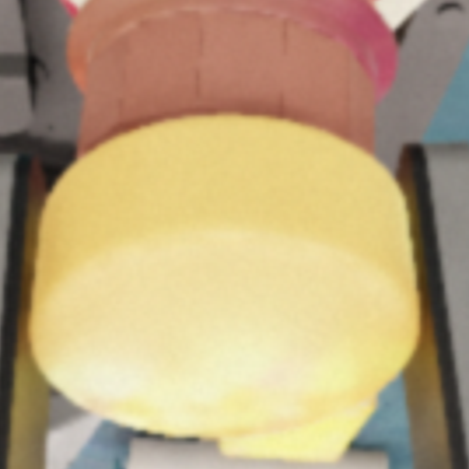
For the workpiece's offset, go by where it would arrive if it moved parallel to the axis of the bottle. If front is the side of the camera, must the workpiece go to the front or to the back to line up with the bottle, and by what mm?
To the back, 3 mm.
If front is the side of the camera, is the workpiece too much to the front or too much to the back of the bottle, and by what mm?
Too much to the front, 3 mm.
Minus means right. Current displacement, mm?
-1 mm
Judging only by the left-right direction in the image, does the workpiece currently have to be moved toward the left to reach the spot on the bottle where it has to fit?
Yes
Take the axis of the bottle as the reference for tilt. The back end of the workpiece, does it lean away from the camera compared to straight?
No
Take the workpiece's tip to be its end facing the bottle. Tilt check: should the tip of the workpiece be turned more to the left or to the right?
right
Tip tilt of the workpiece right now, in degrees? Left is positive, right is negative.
+5°
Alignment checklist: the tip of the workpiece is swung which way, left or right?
left
